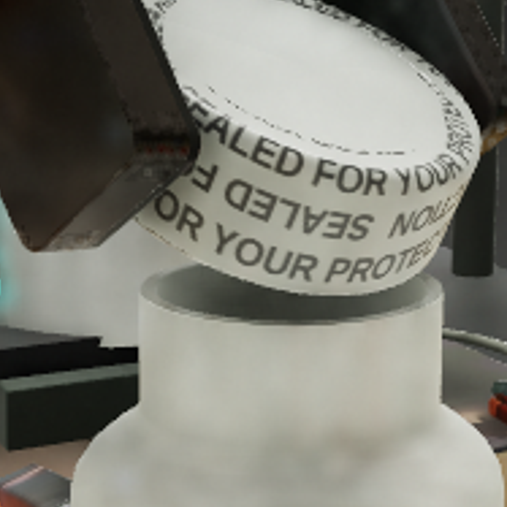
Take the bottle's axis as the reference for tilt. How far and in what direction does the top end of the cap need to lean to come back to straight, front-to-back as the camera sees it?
19.6° away from the camera

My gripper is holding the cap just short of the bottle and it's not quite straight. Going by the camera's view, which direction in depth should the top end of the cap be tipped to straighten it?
Away from the camera

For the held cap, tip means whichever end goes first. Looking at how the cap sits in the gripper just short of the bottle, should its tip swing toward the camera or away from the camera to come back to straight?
Its tip should swing 19.6° toward the camera.

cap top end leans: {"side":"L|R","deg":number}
{"side":"R","deg":19.5}

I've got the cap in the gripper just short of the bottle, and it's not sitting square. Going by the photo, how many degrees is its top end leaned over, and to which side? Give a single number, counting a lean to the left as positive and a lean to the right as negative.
-19.5°

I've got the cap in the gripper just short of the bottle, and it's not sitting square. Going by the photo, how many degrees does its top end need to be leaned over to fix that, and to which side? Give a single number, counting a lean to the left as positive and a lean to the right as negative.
19.5°

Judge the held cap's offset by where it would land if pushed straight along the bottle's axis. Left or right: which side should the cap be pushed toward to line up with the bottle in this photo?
right

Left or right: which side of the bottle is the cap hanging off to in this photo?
left
